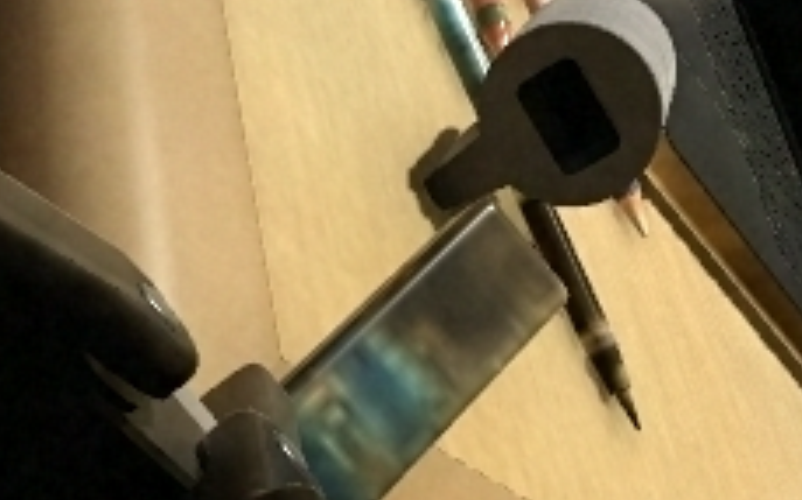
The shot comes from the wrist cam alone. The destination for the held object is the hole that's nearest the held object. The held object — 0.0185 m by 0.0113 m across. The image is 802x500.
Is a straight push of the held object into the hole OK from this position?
No. Swing the held object's back end 26 degrees right and 21 degrees up in the image, pivoting on its leading end. Turn it 9 degrees clockwise, as seen from its back end. Move the held object 3 mm left. Then slide it straight in.
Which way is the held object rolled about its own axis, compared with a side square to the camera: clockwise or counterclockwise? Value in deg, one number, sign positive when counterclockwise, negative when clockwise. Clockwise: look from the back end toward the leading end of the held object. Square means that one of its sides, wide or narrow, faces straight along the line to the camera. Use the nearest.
-9
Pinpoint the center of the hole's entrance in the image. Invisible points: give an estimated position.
(568,117)
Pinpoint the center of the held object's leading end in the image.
(514,254)
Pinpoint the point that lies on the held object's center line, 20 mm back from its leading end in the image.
(427,341)
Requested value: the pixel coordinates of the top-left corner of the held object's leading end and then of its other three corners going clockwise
(452,216), (493,189), (577,293), (533,315)
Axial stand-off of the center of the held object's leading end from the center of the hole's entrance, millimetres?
Unclear when looking along the axis: roughly 59 to 87 mm. A look from the side would help.
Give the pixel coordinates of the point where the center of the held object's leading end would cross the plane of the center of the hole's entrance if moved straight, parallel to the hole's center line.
(582,118)
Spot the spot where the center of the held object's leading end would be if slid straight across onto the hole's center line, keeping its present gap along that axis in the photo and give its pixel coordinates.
(495,252)
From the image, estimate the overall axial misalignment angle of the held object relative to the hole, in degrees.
34
